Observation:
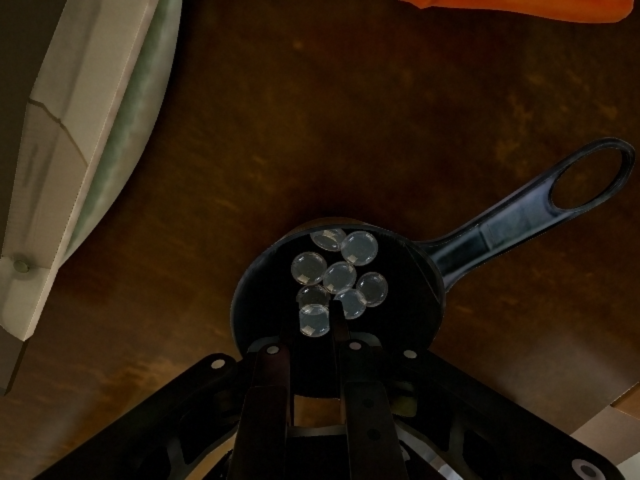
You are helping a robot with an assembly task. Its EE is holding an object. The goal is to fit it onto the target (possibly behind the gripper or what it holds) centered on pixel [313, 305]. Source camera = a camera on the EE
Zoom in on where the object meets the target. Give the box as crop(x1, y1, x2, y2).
crop(260, 270, 360, 370)
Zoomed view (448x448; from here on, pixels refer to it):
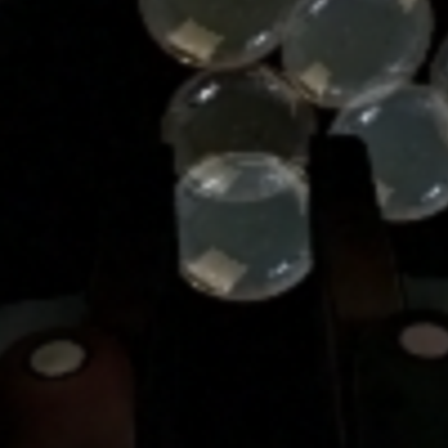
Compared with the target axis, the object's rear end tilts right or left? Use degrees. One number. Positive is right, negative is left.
-1
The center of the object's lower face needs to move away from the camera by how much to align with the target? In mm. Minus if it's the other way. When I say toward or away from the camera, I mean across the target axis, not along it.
-4.8
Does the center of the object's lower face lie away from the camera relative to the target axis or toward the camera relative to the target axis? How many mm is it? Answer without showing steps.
Away, 4.8 mm
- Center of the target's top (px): [241, 159]
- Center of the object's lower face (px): [244, 208]
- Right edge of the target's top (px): [289, 156]
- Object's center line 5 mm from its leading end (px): [245, 234]
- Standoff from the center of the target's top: 3.0 mm
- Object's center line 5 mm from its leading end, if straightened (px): [245, 235]
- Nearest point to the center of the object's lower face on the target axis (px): [242, 174]
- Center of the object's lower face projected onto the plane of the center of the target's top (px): [243, 192]
